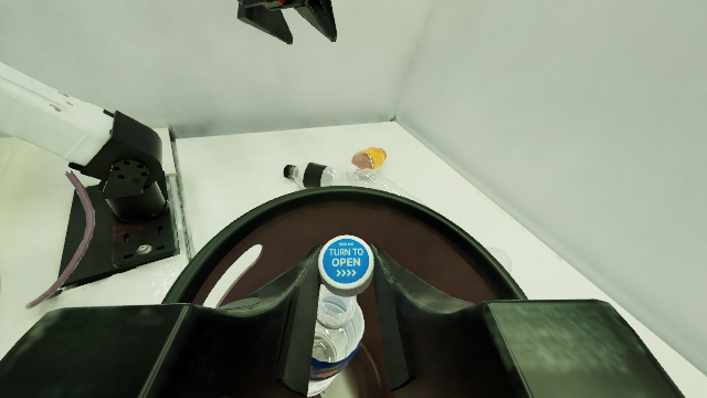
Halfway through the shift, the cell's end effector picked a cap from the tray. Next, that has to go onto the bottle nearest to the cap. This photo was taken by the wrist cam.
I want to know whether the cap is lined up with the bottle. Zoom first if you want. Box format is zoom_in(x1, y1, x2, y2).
zoom_in(270, 210, 400, 340)
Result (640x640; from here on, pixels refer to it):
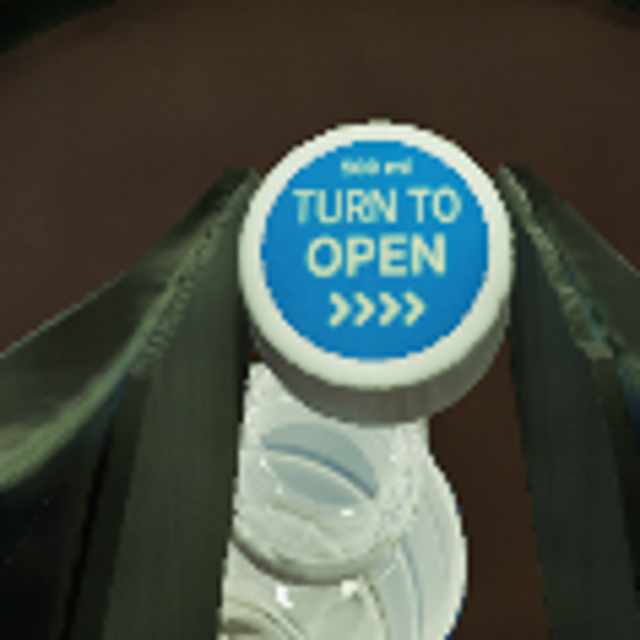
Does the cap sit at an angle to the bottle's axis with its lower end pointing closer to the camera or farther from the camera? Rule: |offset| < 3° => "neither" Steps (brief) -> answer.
If it were straight, the cap would be seen about 32° from end-on
It's seen about 18° from end-on
Its top leans 32 - 18 = 14° closer to the camera, so its lower end points farther from the camera
=> farther
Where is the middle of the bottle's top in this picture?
(337,421)
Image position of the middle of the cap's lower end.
(379,289)
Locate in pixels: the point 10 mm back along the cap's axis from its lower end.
(376,260)
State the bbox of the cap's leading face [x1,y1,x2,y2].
[248, 168, 510, 427]
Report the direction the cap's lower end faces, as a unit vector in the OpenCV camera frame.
[0.00, 0.57, 0.82]
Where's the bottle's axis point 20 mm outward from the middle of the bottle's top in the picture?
(364,352)
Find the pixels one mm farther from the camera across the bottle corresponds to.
7.1
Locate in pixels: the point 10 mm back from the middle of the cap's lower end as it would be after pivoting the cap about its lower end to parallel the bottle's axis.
(396,244)
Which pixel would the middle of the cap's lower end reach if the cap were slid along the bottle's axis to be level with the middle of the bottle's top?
(333,410)
